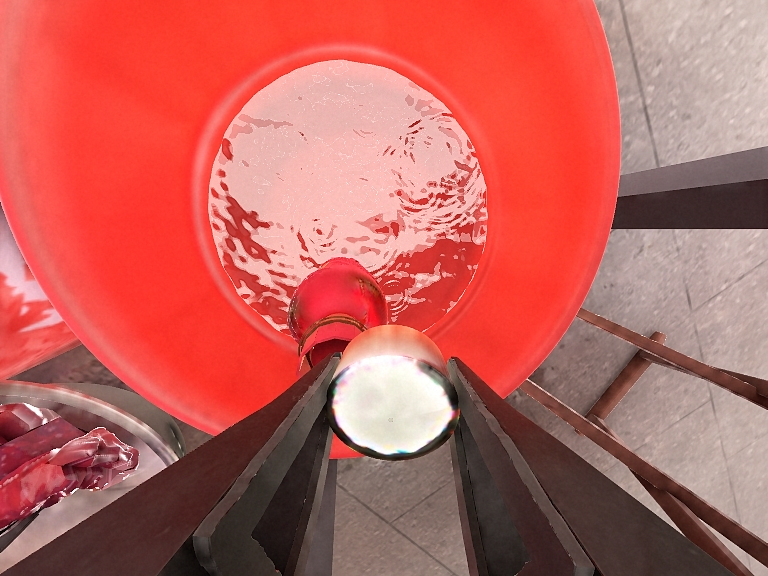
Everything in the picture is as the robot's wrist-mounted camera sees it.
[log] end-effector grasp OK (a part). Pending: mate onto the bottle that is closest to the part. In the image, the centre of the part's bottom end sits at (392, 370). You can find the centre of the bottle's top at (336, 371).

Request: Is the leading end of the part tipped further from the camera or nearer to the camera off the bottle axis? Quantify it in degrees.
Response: 2.3 degrees nearer
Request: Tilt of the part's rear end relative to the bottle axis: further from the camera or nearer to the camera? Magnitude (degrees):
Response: 2.3 degrees further
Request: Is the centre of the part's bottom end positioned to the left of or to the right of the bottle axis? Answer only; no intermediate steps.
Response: Right
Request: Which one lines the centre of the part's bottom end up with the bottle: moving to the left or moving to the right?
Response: Left
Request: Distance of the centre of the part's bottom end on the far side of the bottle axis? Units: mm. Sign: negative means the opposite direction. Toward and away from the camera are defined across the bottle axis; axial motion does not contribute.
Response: -11.0
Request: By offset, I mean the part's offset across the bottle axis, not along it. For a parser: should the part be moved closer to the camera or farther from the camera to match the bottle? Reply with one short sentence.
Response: It should be moved farther from the camera.
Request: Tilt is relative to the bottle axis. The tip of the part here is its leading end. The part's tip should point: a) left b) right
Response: a
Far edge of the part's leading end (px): (394, 411)
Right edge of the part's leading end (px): (445, 370)
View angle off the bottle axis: 34.9 degrees
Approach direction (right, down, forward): [-0.15, -0.25, 0.96]
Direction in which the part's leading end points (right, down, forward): [0.06, -0.30, 0.95]
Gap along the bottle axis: 21.4 mm
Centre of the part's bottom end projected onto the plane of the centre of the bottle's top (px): (384, 346)
